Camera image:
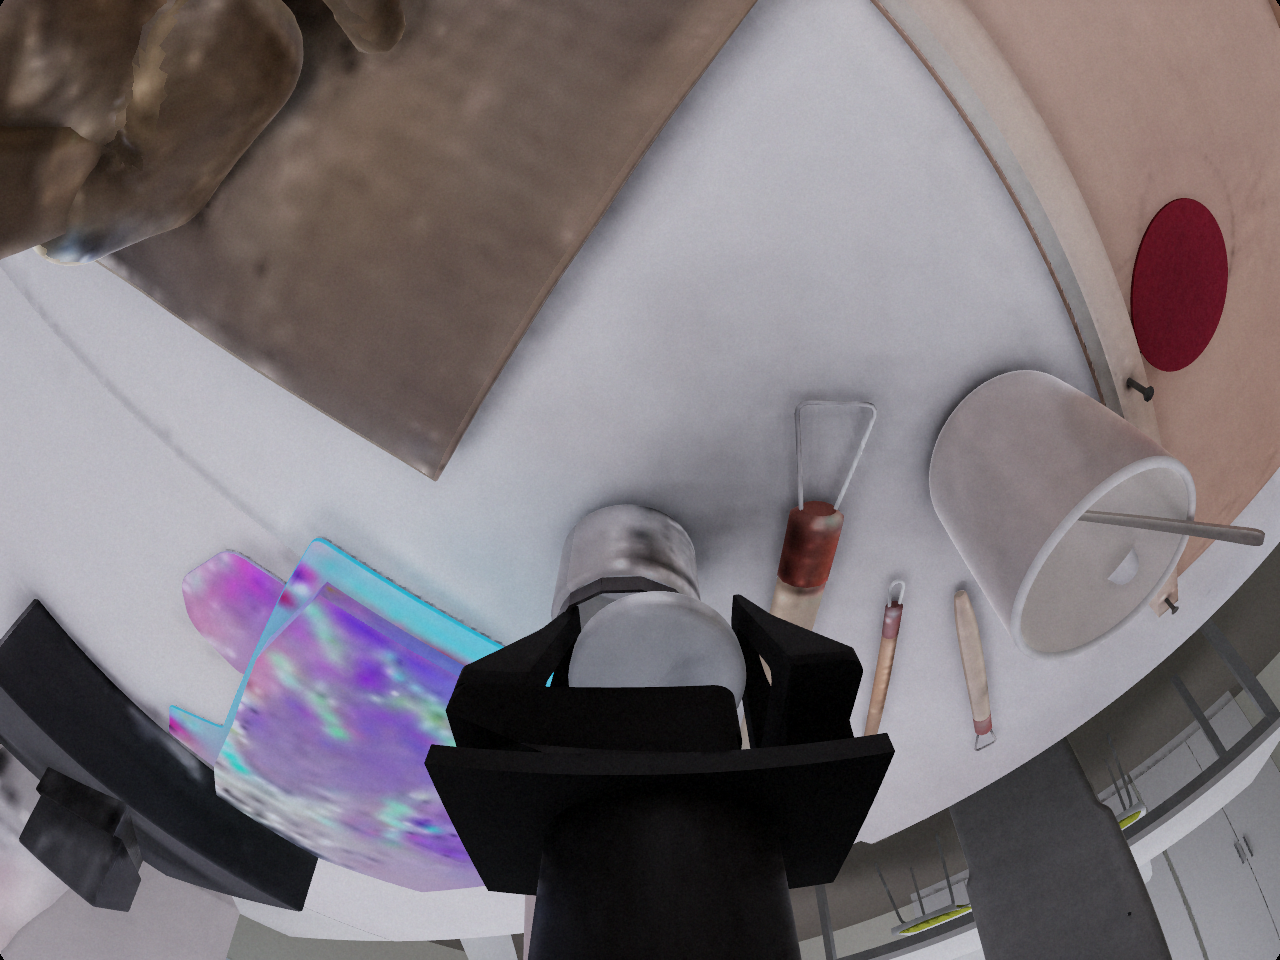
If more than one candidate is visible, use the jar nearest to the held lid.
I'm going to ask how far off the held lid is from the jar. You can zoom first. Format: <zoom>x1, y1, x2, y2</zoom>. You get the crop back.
<zoom>440, 460, 830, 850</zoom>
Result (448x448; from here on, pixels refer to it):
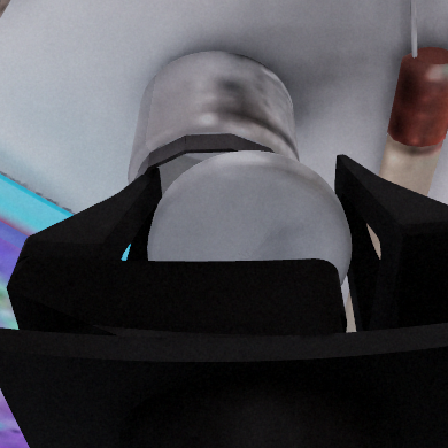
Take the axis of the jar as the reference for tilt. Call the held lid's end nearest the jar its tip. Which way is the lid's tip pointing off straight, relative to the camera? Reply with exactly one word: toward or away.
away
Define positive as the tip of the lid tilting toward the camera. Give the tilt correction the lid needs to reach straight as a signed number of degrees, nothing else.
21.7
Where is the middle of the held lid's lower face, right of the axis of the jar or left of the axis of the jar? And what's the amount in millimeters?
right, 11 mm
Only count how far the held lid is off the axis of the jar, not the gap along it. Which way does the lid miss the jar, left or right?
right
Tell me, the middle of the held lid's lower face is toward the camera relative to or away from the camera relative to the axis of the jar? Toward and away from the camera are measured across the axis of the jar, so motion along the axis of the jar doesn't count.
toward
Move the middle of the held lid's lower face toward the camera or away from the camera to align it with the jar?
away
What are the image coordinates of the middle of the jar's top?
(213, 207)
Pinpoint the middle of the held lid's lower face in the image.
(249, 241)
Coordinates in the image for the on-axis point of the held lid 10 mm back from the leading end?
(250, 257)
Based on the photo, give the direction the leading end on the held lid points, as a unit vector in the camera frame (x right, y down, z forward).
[0.01, -0.16, 0.99]
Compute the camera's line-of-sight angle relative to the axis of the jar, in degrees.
48.0°
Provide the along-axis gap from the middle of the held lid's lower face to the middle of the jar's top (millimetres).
17 mm
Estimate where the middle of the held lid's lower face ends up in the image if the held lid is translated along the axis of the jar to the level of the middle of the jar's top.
(248, 201)
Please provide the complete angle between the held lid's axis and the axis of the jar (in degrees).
21.7°
